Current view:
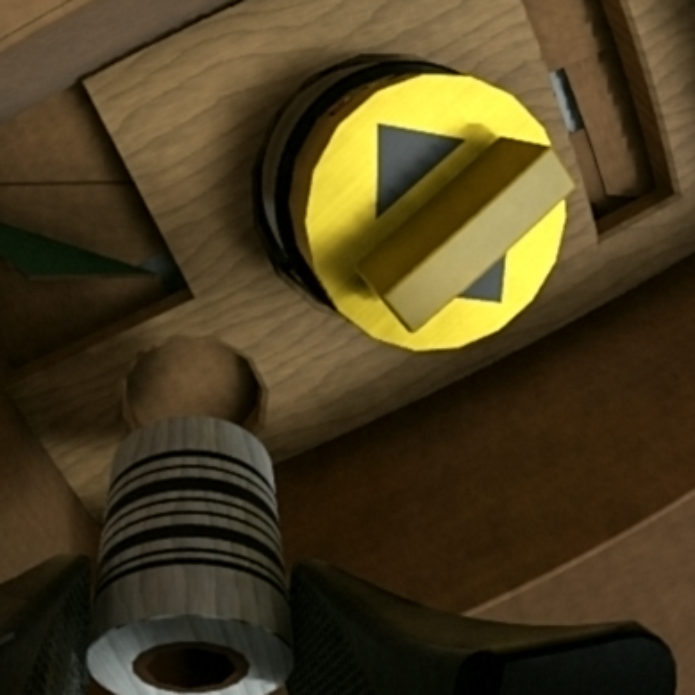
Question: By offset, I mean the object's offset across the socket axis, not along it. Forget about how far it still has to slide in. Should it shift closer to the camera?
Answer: No
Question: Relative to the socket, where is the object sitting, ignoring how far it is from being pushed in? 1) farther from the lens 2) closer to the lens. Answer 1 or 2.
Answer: 2
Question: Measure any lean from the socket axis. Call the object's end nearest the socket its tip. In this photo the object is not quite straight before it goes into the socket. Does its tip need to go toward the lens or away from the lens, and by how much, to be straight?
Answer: Away from the lens, 11°
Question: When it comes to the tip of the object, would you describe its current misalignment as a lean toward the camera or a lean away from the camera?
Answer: Toward
